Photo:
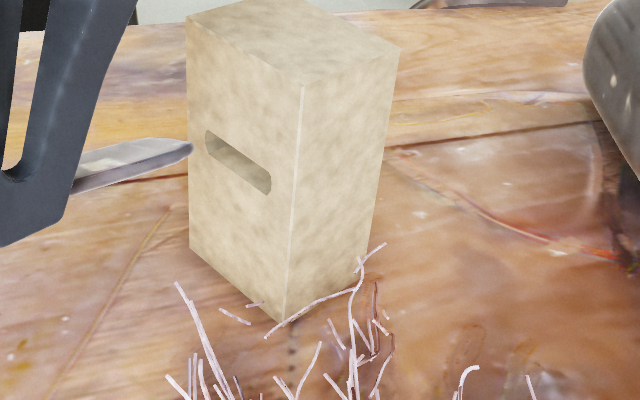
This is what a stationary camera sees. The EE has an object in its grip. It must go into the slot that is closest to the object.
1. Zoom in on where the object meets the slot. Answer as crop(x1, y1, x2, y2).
crop(30, 0, 300, 270)
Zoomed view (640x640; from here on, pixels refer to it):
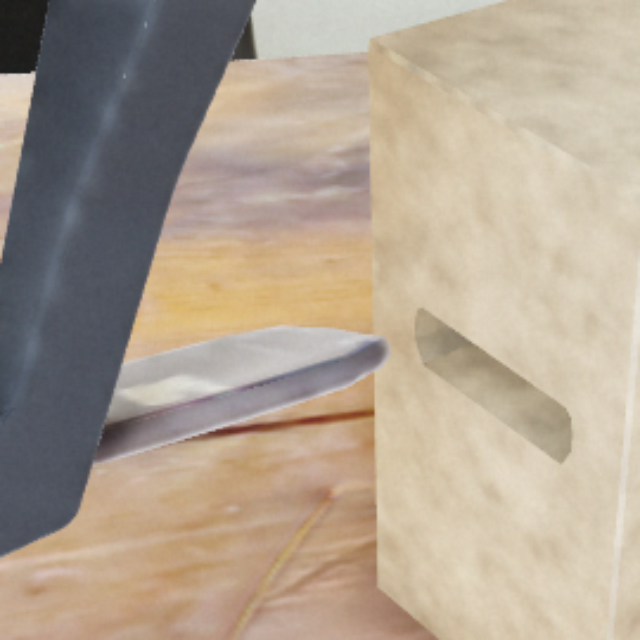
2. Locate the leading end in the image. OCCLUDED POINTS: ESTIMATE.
(353, 342)
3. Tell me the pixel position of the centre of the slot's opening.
(490, 384)
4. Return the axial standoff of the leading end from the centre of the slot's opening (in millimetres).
18.7 mm
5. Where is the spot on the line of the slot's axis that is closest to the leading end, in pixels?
(358, 443)
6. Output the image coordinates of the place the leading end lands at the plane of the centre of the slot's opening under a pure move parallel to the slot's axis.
(491, 288)
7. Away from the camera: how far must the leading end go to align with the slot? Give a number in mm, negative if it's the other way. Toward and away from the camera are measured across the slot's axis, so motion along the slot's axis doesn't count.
8.1
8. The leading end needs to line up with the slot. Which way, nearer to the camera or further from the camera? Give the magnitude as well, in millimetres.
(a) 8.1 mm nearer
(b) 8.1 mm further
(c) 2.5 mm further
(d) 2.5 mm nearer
b
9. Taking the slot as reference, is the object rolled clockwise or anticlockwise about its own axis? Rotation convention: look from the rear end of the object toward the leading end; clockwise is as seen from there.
Anticlockwise
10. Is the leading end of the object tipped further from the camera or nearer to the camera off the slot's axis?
Further
